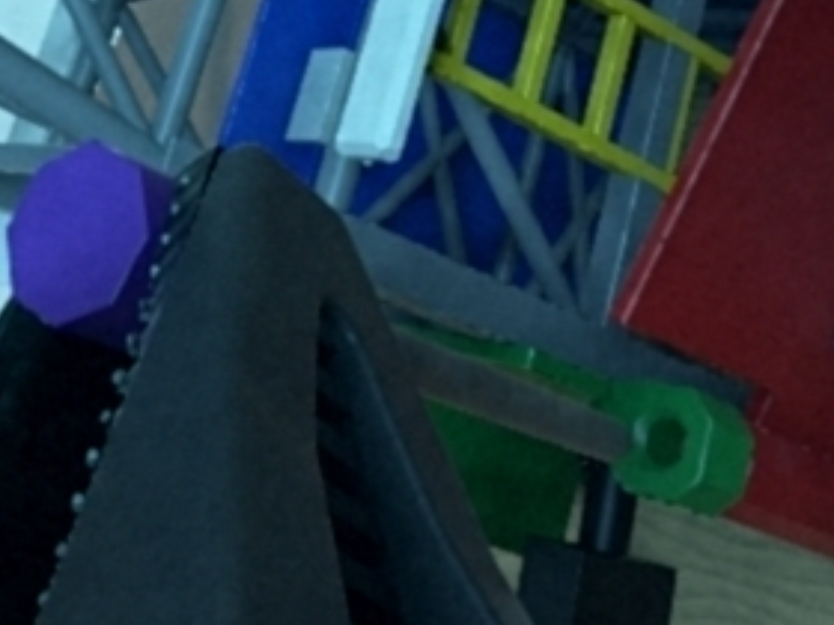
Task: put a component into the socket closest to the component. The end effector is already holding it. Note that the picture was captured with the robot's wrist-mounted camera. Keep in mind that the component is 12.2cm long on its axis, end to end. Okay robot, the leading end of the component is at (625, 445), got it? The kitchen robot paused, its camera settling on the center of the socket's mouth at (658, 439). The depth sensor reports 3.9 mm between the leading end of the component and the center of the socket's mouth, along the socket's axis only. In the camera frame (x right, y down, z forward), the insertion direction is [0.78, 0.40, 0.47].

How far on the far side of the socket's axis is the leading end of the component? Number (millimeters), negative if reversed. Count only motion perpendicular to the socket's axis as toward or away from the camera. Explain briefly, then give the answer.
Leading end at (625, 445), socket at (658, 439)
Gap along the axis ≈ 3.9 mm
Pushed straight in, it lands at (643, 453)
Its miss has a component of 10.3 px away from the camera
Scale that way ≈ 5.75 px/mm
Offset = 10.3 / 5.75 = 1.8 mm
=> 1.8

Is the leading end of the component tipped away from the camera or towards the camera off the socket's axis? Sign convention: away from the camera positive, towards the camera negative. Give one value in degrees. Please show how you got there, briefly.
Leading end at (625, 445)
50 mm back along its center line: (464, 383)
If it were straight, that would be at (367, 344)
The difference has a component of 88.2 px towards the camera
At about 5.56 px/mm, that's 88.2 / 5.56 = 15.9 mm
Its back end leans asin(15.9 / 50) = 19° that way, so its leading end points away from the camera
=> 19

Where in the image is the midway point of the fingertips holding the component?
(164, 235)

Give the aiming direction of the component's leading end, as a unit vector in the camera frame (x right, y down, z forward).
[0.58, 0.37, 0.72]

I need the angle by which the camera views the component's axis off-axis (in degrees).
22°

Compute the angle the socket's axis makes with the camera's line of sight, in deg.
40°
